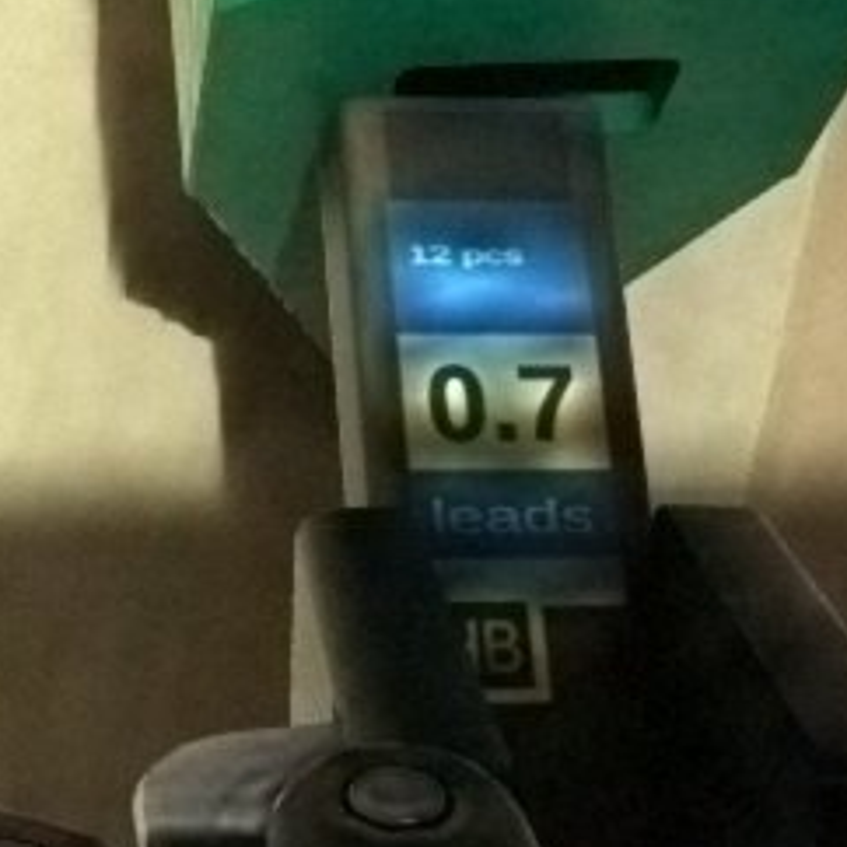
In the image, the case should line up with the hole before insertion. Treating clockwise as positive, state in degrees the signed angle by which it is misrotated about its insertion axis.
+4°
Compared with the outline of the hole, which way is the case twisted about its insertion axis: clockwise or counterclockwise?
It's twisted clockwise.
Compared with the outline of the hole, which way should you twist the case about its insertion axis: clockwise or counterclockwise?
Twist it counterclockwise.
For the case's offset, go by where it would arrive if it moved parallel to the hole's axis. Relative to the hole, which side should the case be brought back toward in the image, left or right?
Right
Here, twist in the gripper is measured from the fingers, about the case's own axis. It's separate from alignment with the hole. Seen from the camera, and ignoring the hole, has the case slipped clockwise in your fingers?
Yes
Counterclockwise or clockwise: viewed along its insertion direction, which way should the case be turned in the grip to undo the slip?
It should be turned counterclockwise in the grip.
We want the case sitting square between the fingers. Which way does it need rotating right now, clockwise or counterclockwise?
It needs rotating counterclockwise, by 5°.
